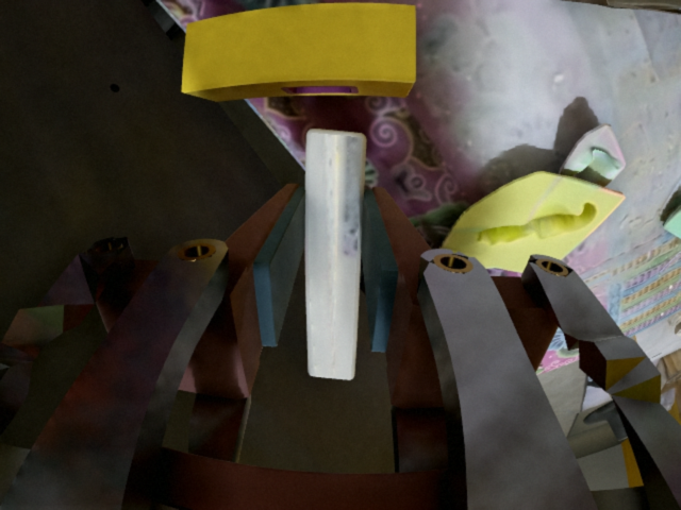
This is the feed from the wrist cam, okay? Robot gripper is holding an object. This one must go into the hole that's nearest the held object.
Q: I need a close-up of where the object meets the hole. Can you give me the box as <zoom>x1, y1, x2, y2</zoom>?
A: <zoom>190, 50, 480, 340</zoom>
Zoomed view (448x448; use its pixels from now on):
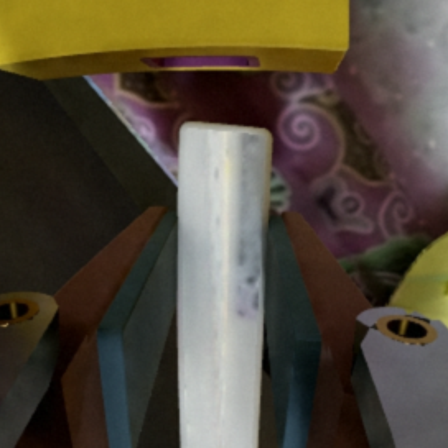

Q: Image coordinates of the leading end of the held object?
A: (225, 123)

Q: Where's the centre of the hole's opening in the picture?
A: (200, 61)

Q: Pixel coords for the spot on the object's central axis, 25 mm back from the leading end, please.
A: (221, 236)

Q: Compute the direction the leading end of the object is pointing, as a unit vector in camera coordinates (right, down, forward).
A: [0.04, -0.95, -0.30]

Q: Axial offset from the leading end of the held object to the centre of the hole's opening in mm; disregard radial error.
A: 14.7 mm

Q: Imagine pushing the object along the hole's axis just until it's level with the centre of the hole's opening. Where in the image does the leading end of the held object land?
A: (227, 58)

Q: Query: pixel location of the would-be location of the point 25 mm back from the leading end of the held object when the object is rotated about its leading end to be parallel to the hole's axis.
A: (222, 236)

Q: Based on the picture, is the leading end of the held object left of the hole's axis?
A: No

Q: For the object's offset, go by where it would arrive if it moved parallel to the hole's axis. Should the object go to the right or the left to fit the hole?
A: It should go to the left.

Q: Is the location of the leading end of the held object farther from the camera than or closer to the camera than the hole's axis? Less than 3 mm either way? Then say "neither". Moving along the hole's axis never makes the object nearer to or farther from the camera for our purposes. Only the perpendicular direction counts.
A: Closer

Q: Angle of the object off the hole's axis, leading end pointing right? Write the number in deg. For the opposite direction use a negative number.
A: 1

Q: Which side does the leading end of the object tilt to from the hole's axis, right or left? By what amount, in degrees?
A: 1° right
